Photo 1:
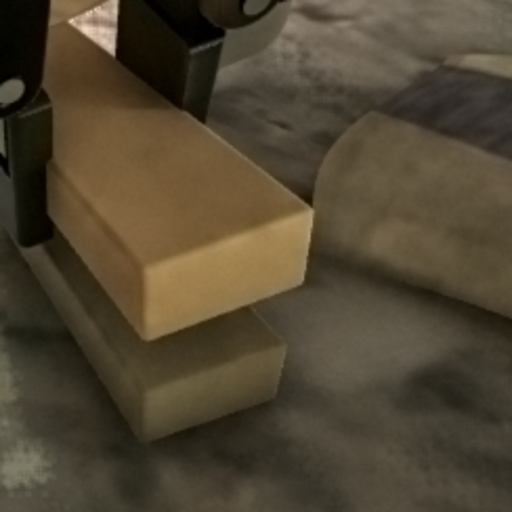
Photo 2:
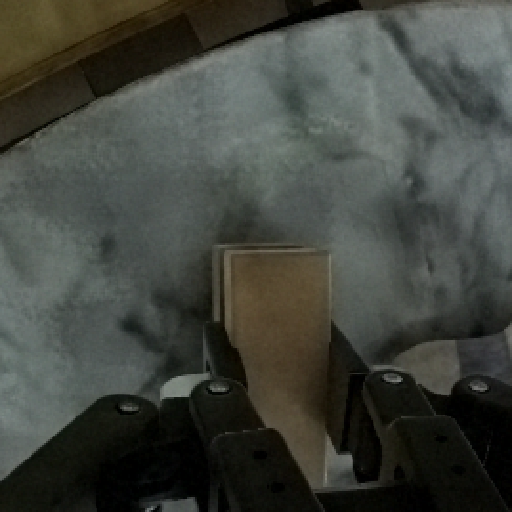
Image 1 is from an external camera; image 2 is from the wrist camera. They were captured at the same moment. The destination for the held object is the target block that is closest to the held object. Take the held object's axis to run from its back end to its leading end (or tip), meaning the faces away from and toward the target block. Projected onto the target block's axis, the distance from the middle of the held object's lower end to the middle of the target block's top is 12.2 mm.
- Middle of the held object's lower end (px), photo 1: [100, 180]
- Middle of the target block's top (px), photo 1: [103, 227]
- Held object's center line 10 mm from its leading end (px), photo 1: [97, 136]
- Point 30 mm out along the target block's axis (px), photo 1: [100, 96]
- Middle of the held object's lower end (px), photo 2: [271, 389]
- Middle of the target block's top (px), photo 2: [262, 375]
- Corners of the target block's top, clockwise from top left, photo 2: [218, 246], [306, 244], [299, 487], [219, 493]
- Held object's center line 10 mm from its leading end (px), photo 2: [278, 399]
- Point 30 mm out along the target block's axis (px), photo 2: [289, 409]
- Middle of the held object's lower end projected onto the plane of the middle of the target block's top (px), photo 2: [261, 376]
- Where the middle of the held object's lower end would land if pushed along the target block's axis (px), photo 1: [101, 229]

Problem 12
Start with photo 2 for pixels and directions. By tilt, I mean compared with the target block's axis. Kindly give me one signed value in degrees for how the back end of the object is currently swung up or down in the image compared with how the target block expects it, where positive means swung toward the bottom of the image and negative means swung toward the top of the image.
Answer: -2°

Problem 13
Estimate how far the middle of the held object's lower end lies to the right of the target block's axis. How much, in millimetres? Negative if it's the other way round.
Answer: -0.5

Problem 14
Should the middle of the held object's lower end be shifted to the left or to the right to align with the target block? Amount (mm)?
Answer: Right, 0.5 mm

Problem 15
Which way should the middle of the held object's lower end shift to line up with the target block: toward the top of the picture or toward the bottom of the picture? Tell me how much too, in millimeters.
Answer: Up, 0.4 mm

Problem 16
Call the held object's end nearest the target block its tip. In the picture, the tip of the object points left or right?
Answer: right

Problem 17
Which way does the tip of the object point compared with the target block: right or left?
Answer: Right
